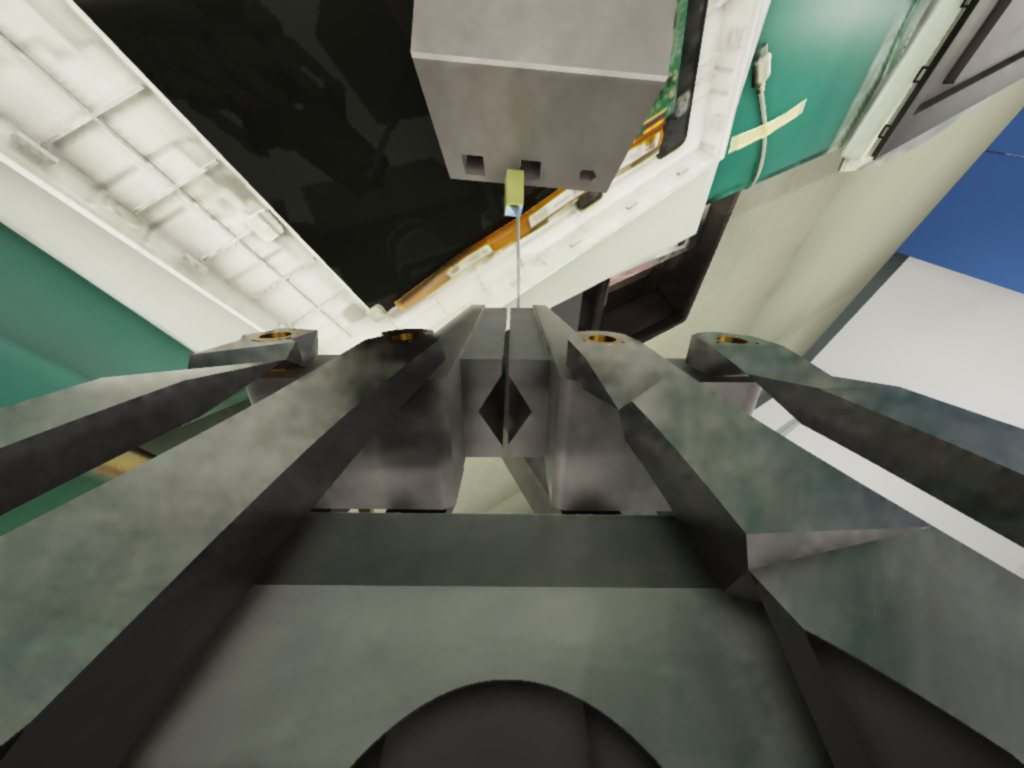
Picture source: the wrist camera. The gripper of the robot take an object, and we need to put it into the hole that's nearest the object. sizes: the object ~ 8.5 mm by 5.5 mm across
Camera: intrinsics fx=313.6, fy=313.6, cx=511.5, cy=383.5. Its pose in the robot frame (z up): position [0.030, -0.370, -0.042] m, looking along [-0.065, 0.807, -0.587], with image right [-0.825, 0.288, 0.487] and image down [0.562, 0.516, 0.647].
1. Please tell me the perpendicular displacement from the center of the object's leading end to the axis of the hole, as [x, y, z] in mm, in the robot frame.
[-4.0, 1.8, 2.7]
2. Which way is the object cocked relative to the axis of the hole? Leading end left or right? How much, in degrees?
left, 4 degrees
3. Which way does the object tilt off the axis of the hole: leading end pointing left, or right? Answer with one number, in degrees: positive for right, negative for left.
-4
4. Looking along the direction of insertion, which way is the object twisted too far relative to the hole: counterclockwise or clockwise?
clockwise
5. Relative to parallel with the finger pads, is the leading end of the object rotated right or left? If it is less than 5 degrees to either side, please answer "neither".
neither
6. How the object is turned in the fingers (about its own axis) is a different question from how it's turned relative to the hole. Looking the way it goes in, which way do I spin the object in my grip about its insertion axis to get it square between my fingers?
Counterclockwise
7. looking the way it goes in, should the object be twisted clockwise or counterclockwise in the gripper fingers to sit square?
counterclockwise
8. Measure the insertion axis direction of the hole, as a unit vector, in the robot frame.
[-0.63, -0.52, -0.58]
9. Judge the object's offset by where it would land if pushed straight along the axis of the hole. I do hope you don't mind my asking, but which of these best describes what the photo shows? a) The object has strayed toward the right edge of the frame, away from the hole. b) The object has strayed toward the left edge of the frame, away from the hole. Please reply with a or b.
b
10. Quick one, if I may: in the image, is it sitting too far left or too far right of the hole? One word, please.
left
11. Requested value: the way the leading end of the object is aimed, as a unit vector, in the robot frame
[-0.57, -0.55, -0.61]
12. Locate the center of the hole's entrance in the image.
(530, 170)
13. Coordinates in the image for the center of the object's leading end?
(514, 176)
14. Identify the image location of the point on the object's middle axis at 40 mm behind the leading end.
(512, 298)
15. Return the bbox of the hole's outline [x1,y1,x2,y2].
[519, 159, 541, 180]
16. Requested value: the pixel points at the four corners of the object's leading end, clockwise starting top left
(507, 167), (524, 168), (520, 184), (504, 183)
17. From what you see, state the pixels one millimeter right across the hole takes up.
3.0
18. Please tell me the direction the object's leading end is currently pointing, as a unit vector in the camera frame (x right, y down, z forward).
[0.01, -1.00, -0.05]
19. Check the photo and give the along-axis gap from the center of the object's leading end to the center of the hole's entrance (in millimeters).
2.3 mm
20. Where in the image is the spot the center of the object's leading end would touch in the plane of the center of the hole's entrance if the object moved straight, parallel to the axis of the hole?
(514, 169)
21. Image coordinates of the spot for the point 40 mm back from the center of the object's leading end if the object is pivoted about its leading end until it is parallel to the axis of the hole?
(503, 297)
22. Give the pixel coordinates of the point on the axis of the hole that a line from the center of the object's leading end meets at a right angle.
(529, 177)
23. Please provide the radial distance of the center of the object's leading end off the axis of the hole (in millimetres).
5.2 mm
